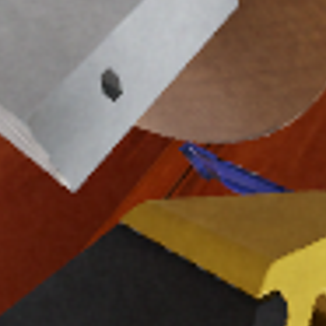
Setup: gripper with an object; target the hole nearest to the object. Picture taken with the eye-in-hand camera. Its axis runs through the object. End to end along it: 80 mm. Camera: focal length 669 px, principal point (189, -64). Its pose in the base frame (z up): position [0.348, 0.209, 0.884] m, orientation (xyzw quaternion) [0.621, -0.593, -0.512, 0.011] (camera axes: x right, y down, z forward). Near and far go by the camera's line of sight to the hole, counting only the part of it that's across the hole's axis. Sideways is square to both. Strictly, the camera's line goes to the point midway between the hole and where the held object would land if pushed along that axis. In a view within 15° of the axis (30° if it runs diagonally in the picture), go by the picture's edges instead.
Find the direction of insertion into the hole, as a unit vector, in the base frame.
[0.00, 1.00, 0.00]

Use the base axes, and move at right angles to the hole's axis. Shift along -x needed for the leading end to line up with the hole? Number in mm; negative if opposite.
-2

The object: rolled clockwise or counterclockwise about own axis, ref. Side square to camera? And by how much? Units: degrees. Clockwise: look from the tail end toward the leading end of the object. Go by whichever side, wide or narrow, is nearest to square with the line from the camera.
Can't tell exactly from this view: probably between 46° clockwise and 12° clockwise. A closer look or another angle would help.

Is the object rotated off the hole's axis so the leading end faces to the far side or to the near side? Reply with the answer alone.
far side

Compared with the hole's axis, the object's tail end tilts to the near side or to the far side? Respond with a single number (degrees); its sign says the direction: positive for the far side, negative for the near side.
-27

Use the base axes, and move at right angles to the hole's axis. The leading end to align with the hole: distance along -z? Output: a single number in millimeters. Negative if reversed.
+4

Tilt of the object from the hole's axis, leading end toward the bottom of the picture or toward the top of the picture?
down

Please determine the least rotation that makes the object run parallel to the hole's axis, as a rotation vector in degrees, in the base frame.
[4, 0, -27]

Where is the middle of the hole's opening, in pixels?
(111, 85)

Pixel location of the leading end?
(195, 159)

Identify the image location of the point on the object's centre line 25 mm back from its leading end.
(256, 189)

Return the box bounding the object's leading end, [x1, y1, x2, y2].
[178, 139, 211, 180]

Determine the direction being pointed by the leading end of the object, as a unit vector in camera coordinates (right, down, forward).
[-0.52, 0.03, 0.85]

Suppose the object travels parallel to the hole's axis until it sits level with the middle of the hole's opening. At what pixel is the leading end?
(103, 99)

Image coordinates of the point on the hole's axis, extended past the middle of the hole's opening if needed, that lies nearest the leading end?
(203, 143)

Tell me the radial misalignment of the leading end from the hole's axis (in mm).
4 mm
